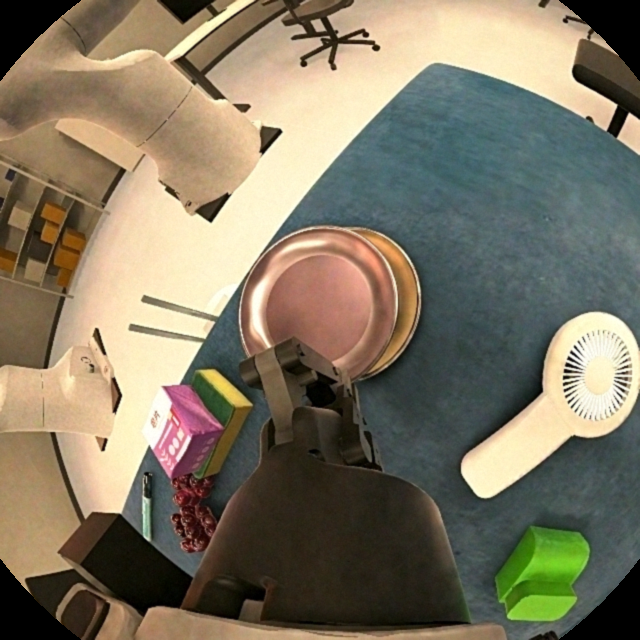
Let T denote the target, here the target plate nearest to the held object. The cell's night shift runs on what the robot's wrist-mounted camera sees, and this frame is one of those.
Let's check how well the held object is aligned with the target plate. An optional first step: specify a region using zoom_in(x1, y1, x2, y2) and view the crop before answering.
zoom_in(180, 140, 510, 470)
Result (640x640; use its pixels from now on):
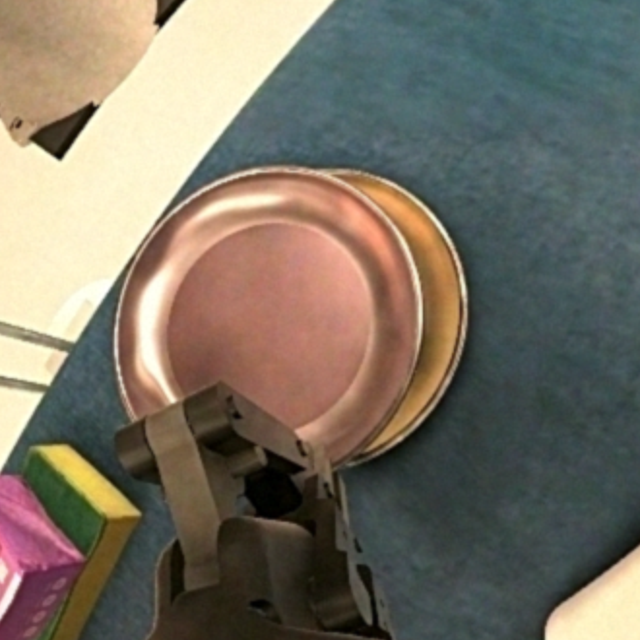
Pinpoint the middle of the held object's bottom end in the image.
(262, 325)
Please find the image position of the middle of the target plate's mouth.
(304, 310)
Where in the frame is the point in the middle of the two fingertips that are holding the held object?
(308, 481)
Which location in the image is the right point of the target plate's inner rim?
(459, 293)
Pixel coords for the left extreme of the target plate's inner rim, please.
(175, 325)
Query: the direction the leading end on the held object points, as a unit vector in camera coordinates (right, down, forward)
[0.35, 0.16, 0.92]
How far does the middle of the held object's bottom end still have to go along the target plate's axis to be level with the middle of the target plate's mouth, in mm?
8.4 mm
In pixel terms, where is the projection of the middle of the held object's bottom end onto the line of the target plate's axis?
(297, 305)
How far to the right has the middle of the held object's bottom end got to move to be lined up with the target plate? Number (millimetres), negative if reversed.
16.4
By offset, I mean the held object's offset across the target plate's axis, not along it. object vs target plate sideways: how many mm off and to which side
16.4 mm, left
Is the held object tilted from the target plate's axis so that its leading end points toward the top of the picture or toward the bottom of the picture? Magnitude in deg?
1 degree up
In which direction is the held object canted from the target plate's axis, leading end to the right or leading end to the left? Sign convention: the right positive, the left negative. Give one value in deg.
-3
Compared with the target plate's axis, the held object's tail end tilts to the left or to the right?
Right
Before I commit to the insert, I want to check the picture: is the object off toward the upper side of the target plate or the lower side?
It's off toward the lower side in the picture.
